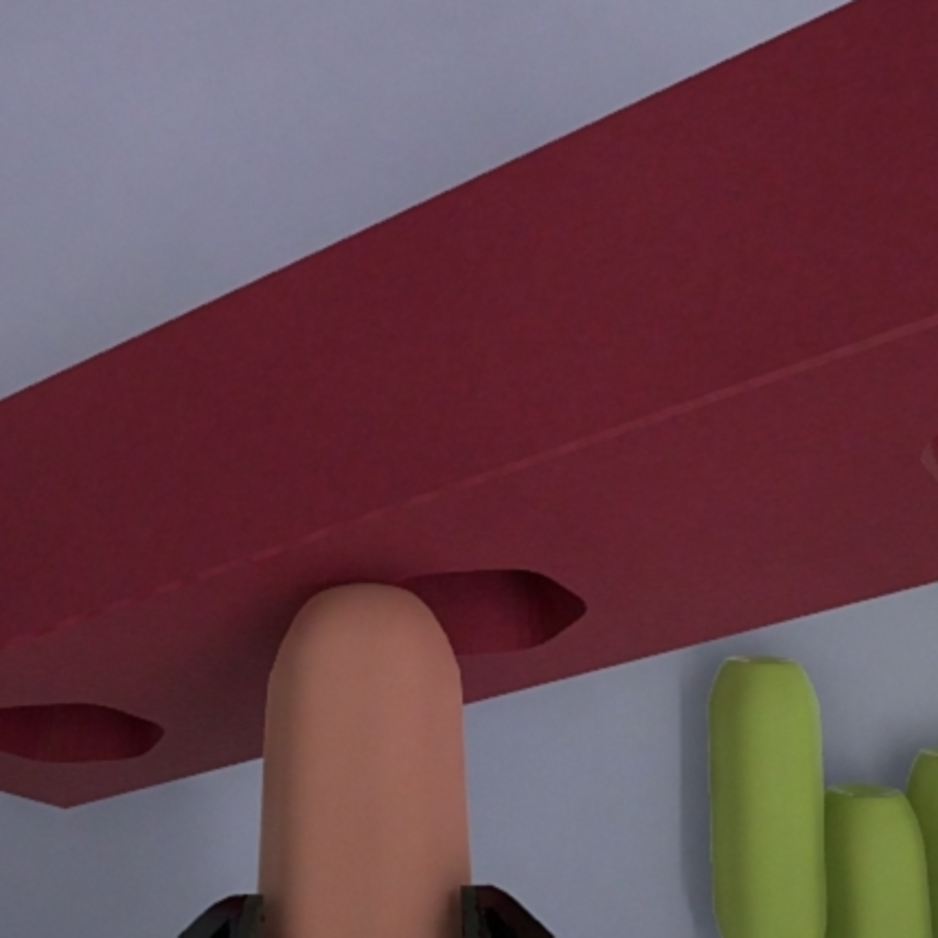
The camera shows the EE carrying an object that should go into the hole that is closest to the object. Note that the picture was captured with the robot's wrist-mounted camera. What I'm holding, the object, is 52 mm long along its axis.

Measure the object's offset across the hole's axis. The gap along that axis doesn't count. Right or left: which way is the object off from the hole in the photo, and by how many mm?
Left, 12.3 mm
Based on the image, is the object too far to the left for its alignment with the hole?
Yes
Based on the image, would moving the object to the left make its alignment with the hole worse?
Yes
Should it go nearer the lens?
No
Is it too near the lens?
Yes
